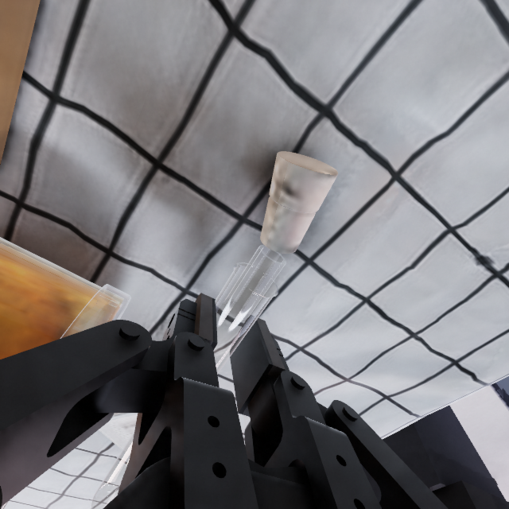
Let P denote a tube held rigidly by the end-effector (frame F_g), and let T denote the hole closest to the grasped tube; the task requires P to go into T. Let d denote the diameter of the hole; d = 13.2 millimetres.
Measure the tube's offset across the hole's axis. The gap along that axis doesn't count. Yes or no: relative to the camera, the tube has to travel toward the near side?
No
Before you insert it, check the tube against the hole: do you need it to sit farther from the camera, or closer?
Farther
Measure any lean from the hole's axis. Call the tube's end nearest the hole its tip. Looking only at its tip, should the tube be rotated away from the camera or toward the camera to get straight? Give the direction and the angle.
Toward the camera, 9°
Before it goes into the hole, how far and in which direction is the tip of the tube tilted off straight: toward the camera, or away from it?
9° away from the camera
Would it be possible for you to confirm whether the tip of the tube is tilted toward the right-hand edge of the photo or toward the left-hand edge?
It is tilted toward the right-hand edge.
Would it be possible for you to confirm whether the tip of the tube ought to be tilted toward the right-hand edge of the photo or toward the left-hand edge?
It ought to be tilted toward the left-hand edge.
